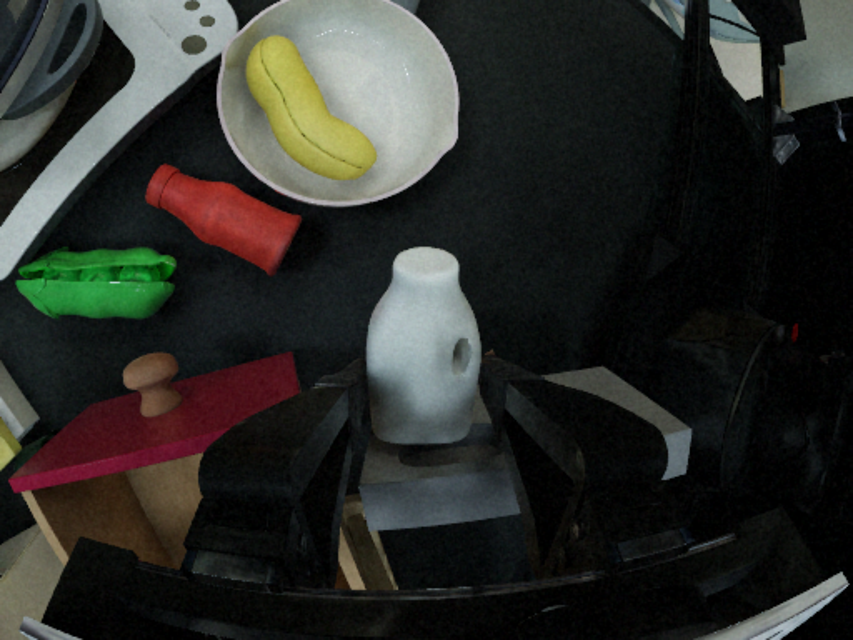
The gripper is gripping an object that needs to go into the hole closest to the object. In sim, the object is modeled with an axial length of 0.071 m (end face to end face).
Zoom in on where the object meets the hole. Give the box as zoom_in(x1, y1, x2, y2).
zoom_in(270, 240, 570, 540)
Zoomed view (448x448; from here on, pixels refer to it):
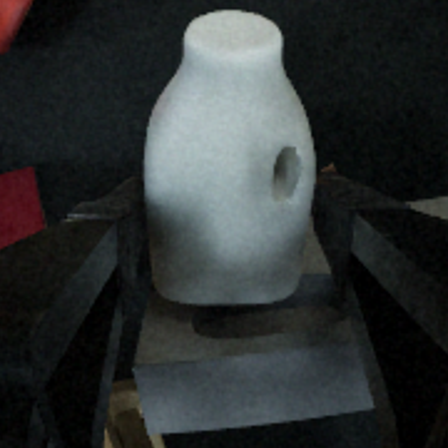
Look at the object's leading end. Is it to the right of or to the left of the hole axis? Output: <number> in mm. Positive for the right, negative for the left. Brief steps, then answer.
Leading end at [225, 263], hole at [270, 303]
Gap along the axis ≈ 12.6 mm
Pushed straight in, it lands at [230, 304]
Its miss has a component of 39.5 px to the left
Scale that way ≈ 3.6 px/mm
Offset = 39.5 / 3.6 = 11.0 mm
Answer: -11.0
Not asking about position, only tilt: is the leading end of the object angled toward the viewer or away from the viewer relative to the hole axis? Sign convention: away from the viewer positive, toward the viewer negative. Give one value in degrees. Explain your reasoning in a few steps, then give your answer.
If it were straight, the object would be seen about 67° from end-on
It's seen about 41° from end-on
Its back end leans 67 - 41 = 26° toward the viewer, so its leading end points away from the viewer
Answer: 26
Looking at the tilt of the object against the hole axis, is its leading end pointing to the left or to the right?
left
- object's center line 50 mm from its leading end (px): [230, 114]
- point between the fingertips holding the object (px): [227, 184]
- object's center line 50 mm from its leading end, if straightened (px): [202, 81]
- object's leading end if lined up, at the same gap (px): [266, 262]
